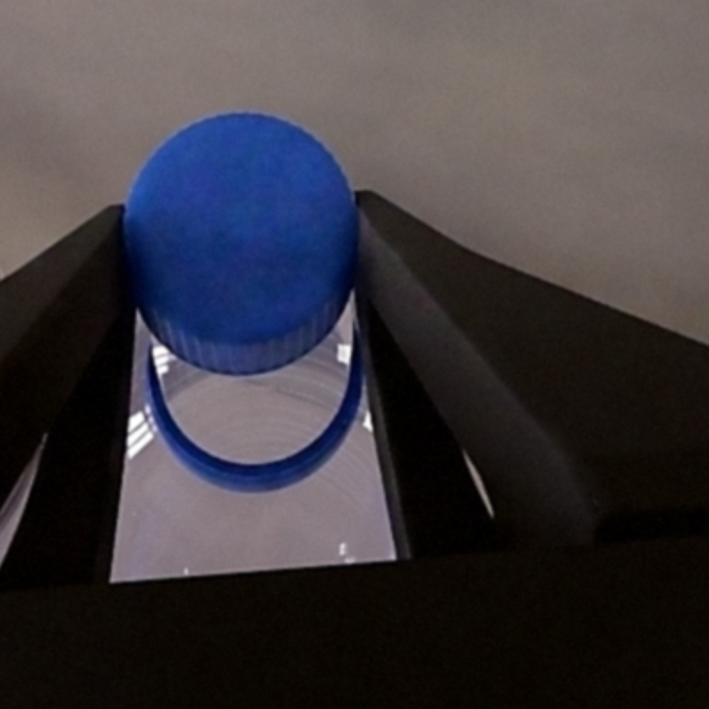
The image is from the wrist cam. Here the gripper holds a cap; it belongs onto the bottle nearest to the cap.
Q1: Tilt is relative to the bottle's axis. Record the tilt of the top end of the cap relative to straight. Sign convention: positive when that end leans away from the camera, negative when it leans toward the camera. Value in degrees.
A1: -7°
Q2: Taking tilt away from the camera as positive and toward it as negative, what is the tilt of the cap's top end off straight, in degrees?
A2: -7°
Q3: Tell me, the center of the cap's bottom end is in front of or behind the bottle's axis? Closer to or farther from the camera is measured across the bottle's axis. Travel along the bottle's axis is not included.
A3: behind
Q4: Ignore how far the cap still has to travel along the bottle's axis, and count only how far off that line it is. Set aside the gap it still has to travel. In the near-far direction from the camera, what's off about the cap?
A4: It's too far from the camera.
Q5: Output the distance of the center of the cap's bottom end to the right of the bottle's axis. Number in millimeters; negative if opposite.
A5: -0.6
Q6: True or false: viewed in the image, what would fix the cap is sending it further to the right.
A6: True
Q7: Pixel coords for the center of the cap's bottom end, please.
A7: (243, 253)
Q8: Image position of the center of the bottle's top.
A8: (252, 325)
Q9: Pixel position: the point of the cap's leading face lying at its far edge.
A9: (236, 147)
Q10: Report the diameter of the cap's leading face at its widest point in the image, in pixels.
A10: 233 px
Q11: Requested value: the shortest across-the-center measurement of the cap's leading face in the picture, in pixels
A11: 225 px
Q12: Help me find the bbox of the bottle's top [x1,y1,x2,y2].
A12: [151, 230, 352, 434]
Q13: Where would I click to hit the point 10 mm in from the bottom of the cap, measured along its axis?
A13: (240, 225)
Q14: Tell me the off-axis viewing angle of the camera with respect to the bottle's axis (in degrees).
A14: 22°
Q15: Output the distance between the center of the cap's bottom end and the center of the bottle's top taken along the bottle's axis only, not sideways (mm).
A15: 4.2 mm
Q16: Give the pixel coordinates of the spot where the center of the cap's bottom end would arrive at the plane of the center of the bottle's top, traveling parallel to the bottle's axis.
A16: (244, 267)
